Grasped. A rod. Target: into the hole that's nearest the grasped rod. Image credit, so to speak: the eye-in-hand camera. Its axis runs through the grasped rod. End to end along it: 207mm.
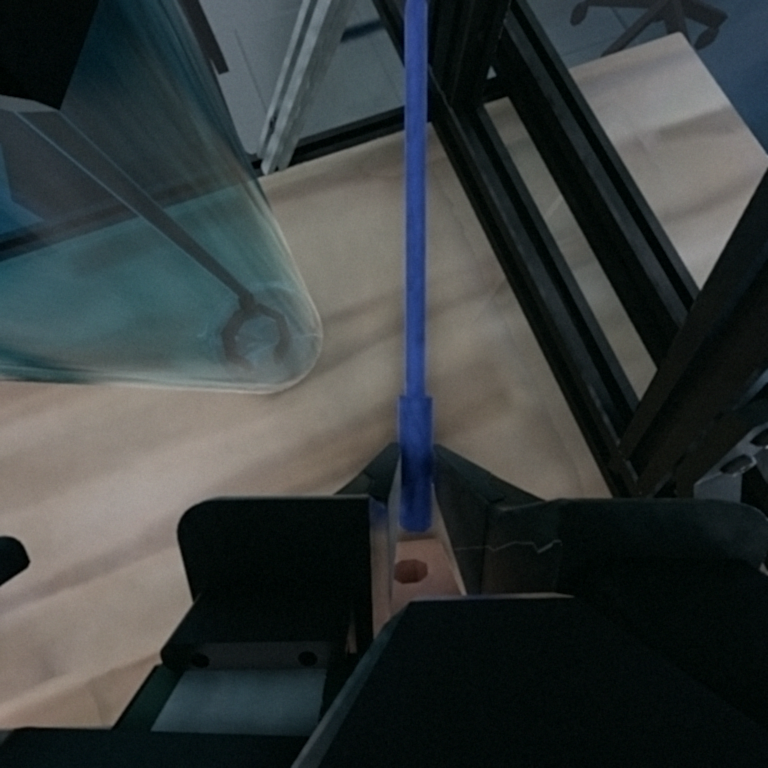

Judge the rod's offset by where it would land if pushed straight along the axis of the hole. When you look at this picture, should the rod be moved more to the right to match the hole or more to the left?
left
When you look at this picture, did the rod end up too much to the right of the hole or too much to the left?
right
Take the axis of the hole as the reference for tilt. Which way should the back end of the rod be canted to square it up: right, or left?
It should be canted left.
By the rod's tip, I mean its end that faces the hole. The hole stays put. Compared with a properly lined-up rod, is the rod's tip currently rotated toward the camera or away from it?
The tip is rotated 11° away from the camera.
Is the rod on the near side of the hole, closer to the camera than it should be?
No
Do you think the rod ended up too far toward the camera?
No
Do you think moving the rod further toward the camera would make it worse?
No
